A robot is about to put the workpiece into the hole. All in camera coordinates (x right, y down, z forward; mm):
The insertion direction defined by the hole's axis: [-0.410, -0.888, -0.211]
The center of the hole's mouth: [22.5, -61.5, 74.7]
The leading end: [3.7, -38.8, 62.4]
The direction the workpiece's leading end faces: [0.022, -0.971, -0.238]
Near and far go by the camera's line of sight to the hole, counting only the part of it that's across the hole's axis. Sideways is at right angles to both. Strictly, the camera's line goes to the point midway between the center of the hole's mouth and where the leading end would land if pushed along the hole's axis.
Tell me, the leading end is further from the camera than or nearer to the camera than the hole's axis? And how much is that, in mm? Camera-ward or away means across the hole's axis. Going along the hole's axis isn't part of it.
Nearer, 24.1 mm

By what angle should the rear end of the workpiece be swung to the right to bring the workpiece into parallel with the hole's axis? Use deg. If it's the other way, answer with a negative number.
24.2

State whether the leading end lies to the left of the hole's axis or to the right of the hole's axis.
Left
